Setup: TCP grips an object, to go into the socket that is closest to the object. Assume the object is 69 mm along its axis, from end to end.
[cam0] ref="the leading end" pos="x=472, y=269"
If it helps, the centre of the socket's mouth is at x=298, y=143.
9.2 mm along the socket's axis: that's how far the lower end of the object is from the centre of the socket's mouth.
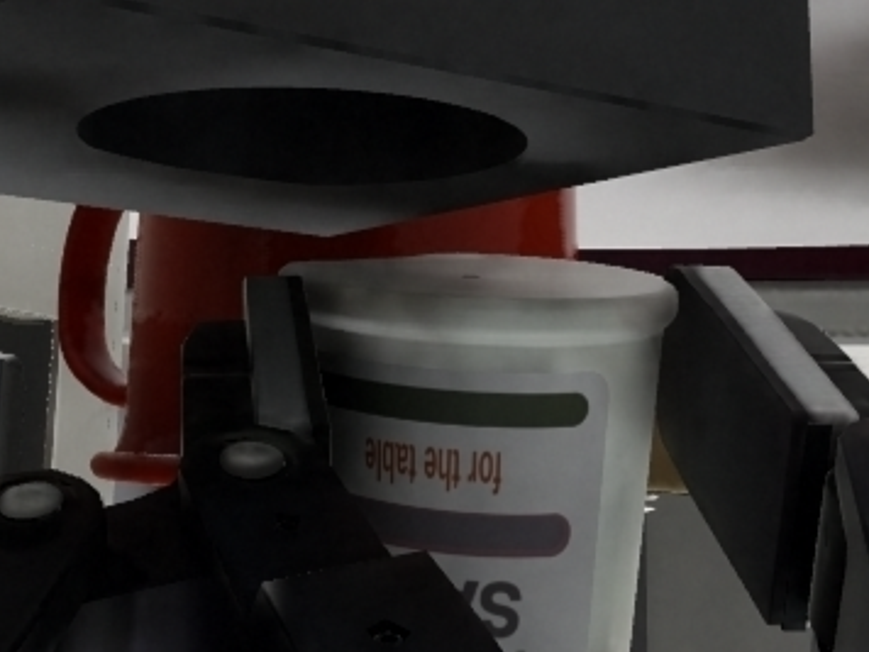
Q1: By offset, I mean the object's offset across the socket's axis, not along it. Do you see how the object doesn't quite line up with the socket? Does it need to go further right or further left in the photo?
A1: It needs to go further left.

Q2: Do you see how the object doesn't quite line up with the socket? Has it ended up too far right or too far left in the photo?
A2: It's ended up too far right.

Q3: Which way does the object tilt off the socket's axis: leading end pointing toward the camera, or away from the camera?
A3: toward

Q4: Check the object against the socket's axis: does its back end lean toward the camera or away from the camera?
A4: away

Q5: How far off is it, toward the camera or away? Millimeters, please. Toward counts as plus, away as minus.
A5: -24 mm

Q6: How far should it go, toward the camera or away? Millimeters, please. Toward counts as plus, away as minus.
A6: +24 mm
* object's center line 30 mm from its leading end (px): x=465, y=525
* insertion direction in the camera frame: [0.05, -0.98, 0.19]
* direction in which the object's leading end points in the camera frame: [0.02, -1.00, -0.06]
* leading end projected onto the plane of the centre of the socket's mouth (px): x=473, y=190
